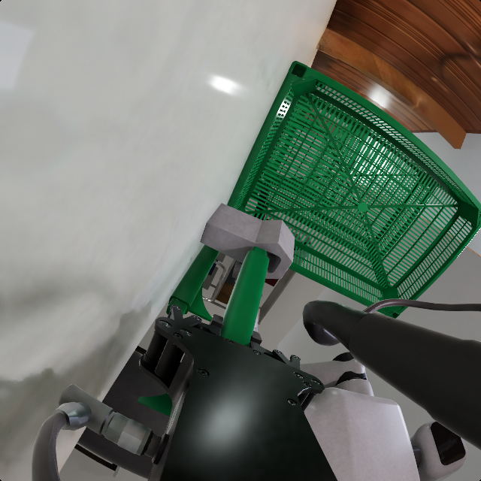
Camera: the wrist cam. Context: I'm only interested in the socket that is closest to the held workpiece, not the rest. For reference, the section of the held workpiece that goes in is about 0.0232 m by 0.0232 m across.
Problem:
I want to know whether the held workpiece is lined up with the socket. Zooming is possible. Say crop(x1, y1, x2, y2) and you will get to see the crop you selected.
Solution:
crop(210, 200, 310, 300)
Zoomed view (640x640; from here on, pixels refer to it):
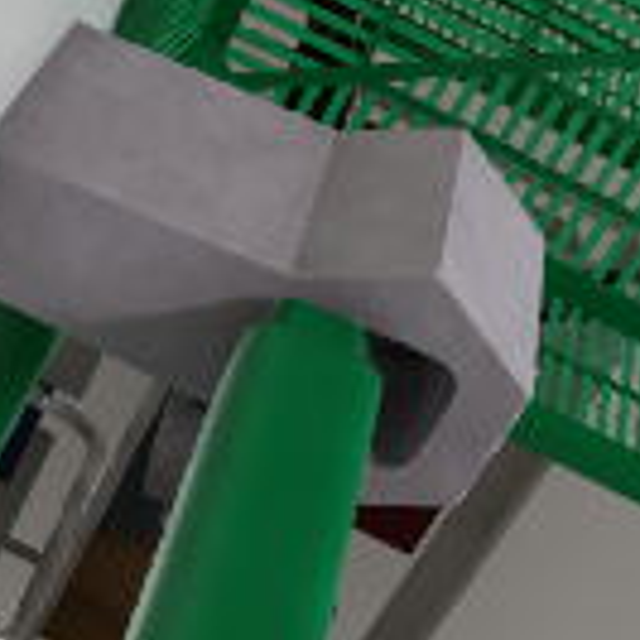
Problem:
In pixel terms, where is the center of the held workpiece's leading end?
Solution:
(310, 344)
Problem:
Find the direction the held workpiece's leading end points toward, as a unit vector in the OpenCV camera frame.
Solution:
[0.22, -0.52, 0.82]
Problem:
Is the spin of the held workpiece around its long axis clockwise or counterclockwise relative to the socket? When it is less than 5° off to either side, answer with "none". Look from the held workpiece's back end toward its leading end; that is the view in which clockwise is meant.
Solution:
none
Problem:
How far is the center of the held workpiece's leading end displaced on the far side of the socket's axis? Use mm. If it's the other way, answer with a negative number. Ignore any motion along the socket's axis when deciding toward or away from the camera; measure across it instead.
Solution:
-9.5
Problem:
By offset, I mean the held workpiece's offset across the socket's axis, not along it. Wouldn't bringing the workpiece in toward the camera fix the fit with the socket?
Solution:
No
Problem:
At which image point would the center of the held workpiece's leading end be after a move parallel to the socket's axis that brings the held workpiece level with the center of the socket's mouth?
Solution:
(312, 336)
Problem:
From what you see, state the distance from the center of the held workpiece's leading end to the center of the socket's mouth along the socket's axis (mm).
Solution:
2.3
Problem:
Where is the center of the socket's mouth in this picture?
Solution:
(365, 397)
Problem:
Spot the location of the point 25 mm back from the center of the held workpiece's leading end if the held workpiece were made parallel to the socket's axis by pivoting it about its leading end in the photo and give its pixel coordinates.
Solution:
(282, 437)
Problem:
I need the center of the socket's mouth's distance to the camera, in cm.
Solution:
25.4 cm
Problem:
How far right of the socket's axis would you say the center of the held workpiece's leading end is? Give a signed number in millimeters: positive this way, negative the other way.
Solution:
-11.2
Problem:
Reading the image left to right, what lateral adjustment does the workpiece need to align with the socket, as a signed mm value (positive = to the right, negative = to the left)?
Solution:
+11.2 mm
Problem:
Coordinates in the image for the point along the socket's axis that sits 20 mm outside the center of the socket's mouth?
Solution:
(347, 472)
